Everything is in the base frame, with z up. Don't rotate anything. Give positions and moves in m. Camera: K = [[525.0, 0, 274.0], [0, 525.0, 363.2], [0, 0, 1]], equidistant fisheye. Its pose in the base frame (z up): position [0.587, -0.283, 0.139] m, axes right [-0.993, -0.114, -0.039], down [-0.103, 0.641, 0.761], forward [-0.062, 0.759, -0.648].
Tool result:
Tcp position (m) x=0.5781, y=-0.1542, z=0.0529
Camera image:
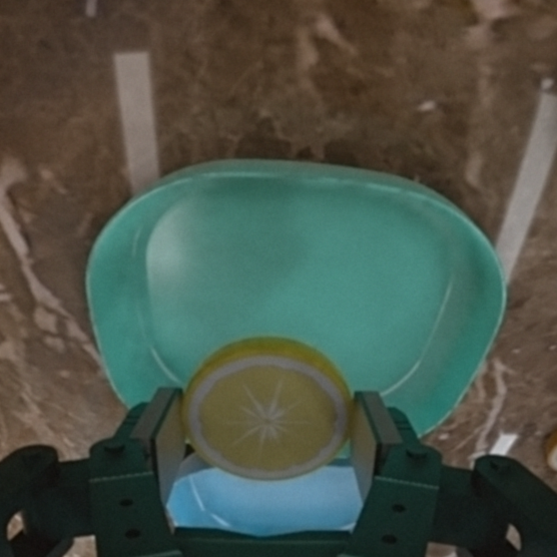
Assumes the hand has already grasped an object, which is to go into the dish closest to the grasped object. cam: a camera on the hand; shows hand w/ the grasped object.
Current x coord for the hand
0.5781
